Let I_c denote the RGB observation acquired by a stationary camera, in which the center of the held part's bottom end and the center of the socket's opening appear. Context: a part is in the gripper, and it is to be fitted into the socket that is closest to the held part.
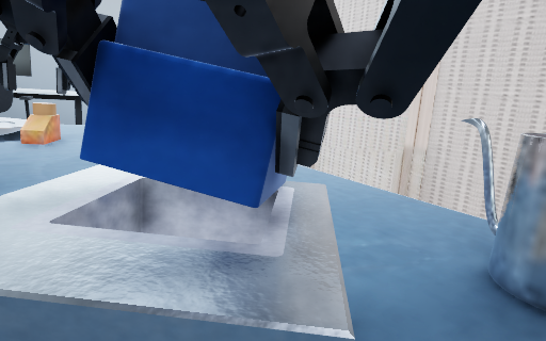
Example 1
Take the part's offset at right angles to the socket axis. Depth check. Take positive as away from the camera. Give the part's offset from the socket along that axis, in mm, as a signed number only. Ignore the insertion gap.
+12

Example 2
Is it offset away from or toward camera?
Away

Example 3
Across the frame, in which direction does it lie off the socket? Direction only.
right

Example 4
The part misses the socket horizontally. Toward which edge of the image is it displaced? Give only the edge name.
right

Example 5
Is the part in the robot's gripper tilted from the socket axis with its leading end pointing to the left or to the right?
Left

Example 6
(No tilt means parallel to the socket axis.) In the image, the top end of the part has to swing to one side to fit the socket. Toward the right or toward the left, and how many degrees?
Toward the left, 10°

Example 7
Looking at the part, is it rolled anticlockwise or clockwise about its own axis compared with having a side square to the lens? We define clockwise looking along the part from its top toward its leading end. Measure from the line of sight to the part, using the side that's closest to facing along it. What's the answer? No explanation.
Clockwise

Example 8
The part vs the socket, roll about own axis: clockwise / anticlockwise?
Clockwise

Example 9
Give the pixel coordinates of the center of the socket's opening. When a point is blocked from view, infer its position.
[186, 202]

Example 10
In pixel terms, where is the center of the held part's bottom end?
[199, 172]

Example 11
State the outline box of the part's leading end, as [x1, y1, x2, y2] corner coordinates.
[76, 149, 285, 209]

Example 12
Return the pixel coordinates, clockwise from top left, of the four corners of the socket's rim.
[45, 222], [142, 177], [278, 189], [260, 244]

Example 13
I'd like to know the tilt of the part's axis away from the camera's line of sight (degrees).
79°

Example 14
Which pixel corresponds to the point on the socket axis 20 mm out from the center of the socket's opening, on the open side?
[187, 149]

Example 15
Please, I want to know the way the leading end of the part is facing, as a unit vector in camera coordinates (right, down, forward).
[-0.23, 0.96, 0.14]

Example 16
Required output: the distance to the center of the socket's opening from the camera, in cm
14.1 cm

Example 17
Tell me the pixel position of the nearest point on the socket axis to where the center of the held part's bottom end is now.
[187, 179]

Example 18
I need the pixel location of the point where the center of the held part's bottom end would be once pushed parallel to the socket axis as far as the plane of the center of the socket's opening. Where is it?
[199, 194]

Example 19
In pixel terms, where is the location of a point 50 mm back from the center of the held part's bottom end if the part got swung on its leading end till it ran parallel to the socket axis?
[203, 42]
